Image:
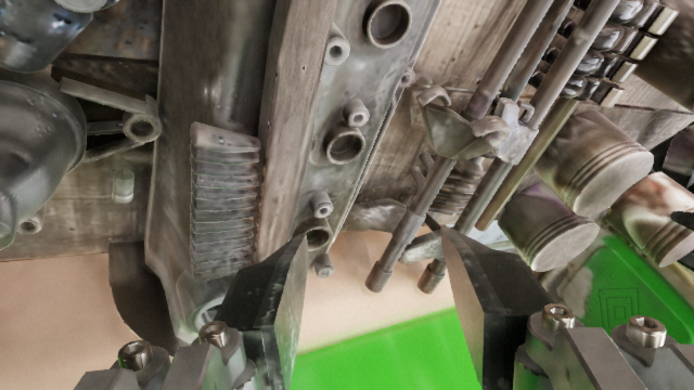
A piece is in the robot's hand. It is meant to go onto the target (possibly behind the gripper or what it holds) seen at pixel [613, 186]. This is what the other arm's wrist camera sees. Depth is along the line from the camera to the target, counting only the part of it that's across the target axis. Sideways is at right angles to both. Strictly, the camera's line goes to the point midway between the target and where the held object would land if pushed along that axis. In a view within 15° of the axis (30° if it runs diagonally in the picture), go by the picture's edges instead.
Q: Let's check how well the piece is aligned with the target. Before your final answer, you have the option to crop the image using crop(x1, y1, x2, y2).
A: crop(484, 80, 694, 290)
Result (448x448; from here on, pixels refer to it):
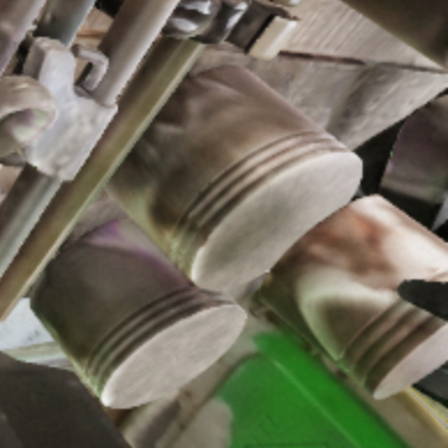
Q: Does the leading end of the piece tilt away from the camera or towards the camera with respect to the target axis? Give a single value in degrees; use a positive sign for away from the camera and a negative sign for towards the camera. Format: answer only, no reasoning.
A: -3
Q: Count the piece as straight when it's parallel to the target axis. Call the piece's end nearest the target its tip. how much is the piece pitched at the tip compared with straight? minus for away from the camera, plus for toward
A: +3°
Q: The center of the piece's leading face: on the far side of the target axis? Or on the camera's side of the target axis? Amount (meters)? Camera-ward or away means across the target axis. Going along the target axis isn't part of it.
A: Unclear from this view: probably between 0.014 m to the camera's side and 0.003 m to the camera's side. A closer look or another angle would help.
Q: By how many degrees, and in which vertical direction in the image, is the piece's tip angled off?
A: 4° down
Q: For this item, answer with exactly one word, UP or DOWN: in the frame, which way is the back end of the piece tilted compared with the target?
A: UP
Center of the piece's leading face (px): (319,250)
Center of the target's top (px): (276,226)
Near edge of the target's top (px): (246,199)
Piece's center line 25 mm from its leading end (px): (375,294)
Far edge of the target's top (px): (302,249)
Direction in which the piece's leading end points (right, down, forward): [-0.42, -0.66, 0.62]
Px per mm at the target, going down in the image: 2.7
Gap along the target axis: 0.020 m
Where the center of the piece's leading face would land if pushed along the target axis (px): (280,215)
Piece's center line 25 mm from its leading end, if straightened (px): (371,296)
